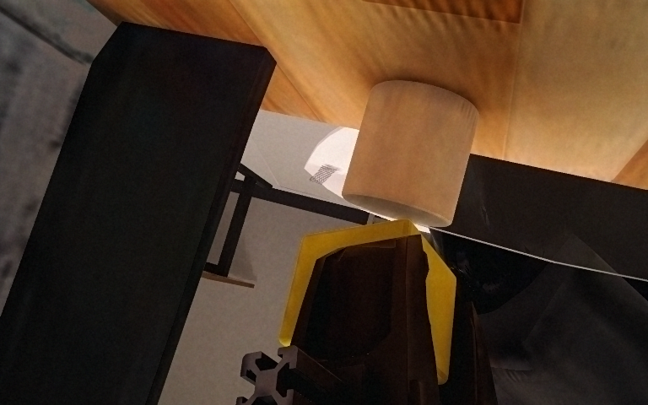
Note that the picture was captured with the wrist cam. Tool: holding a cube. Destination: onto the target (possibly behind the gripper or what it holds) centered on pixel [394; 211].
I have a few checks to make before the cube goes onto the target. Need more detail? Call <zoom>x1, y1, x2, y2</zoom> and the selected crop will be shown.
<zoom>270, 150, 510, 390</zoom>
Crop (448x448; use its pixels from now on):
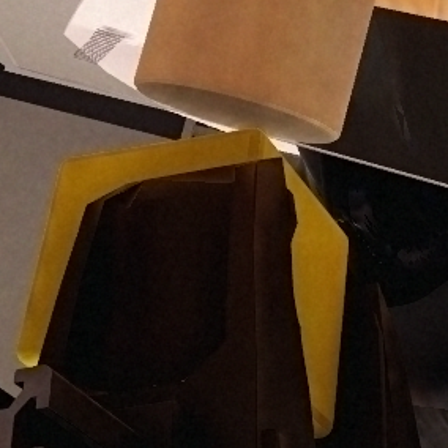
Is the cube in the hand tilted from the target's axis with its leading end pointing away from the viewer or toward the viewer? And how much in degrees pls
Away, 25 degrees
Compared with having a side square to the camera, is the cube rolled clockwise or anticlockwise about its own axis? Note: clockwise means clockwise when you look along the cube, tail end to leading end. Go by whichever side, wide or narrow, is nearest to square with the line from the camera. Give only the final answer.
Anticlockwise
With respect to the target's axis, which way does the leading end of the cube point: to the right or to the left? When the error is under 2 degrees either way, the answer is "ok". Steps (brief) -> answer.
Leading end at [206, 195]
10 mm back along its center line: [197, 262]
If it were straight, that would be at [187, 267]
The difference has a component of 8.1 px to the right
At about 7.64 px/mm, that's 8.1 / 7.64 = 1.1 mm
Its tail end leans asin(1.1 / 10) = 6° that way, so its leading end points to the left
So: Left
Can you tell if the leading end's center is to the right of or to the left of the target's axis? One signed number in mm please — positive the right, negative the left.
-0.6
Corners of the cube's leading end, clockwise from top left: [58, 155], [262, 121], [352, 235], [162, 255]
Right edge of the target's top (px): [338, 143]
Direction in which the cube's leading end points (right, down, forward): [0.18, -0.82, 0.54]
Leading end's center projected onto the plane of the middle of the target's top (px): [229, 113]
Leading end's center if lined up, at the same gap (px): [211, 196]
